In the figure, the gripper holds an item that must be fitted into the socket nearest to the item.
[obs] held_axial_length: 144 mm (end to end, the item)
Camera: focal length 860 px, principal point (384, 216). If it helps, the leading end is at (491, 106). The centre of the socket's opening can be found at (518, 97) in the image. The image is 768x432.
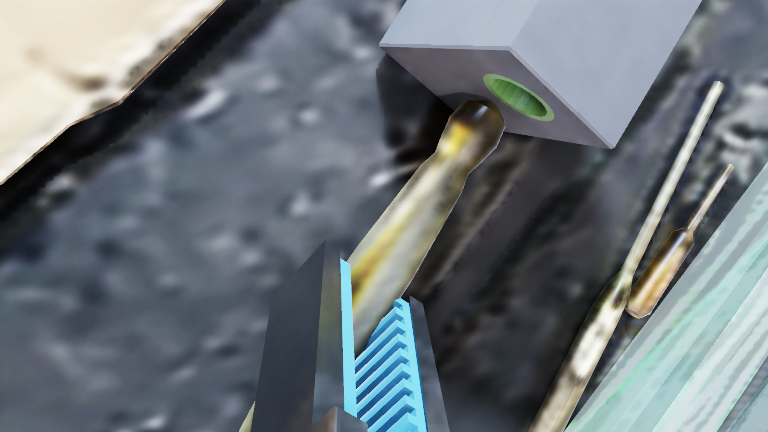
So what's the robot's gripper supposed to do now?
Swing the item's rear end 3° right, pivoting on its leading end. Shift the item 3.6 mm right and 9.5 mm closer to the camera. Then push it straight in.

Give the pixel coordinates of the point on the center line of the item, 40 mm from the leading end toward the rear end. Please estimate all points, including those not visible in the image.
(376, 272)

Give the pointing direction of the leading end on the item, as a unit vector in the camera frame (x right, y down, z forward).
[0.57, -0.82, 0.10]

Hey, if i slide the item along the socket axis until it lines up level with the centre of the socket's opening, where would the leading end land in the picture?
(494, 101)

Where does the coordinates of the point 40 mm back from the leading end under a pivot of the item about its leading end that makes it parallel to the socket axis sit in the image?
(385, 277)

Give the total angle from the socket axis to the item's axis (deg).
3°
